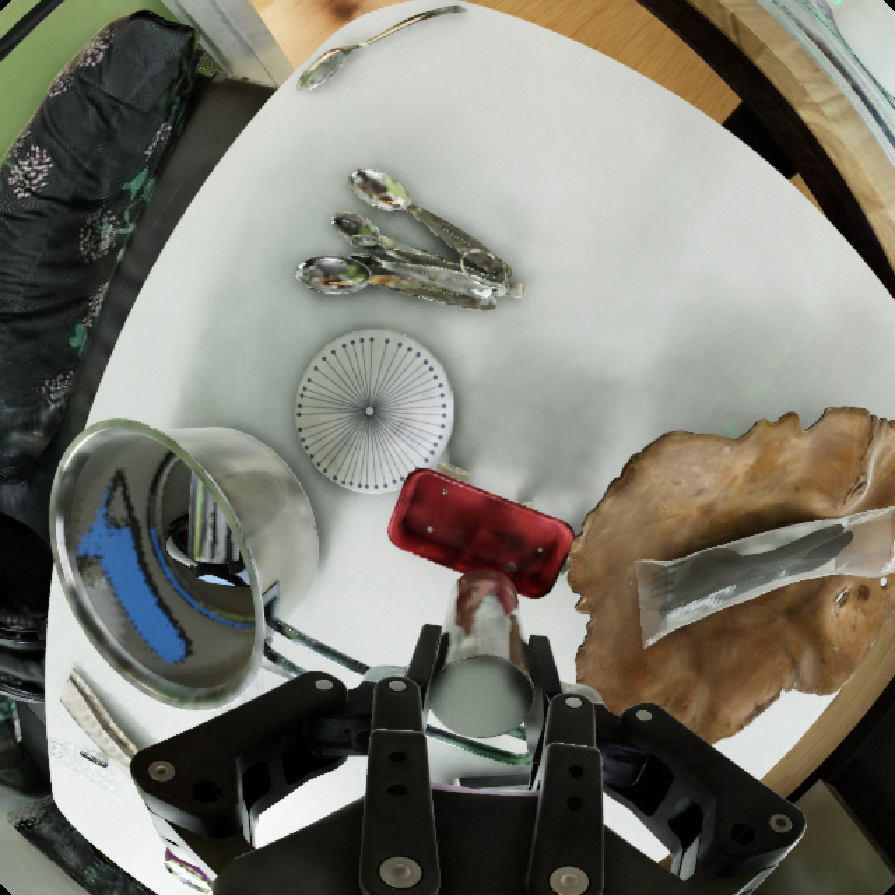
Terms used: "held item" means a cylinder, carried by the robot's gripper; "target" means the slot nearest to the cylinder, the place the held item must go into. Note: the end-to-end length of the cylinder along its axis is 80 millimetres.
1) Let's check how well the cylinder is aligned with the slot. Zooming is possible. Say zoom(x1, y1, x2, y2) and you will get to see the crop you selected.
zoom(240, 360, 690, 810)
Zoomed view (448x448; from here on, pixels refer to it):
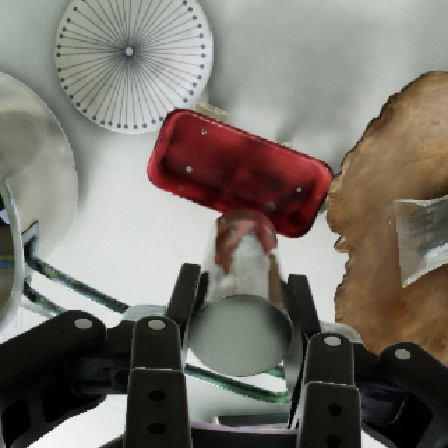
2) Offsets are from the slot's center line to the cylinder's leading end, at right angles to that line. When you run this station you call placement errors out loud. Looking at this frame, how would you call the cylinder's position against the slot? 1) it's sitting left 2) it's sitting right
2
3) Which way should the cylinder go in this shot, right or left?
It should go left.
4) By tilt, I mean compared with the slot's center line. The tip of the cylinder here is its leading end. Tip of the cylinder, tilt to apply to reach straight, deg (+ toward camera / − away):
3°
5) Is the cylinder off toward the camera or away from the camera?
away from the camera
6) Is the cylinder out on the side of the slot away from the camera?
Yes
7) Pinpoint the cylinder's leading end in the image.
(242, 240)
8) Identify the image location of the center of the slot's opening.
(240, 176)
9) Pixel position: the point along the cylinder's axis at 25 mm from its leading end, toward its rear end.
(242, 262)
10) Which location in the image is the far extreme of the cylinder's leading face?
(241, 270)
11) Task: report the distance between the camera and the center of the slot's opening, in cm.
23.3 cm
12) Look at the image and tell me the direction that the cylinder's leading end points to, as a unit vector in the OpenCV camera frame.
[0.08, -0.04, 1.00]
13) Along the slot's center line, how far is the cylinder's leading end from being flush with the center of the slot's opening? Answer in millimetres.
Hard to tell at this size: probably 34 to 58 mm. A closer look would help.
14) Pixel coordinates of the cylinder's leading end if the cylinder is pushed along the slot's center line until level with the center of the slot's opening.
(242, 211)
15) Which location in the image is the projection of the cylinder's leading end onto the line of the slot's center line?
(239, 200)
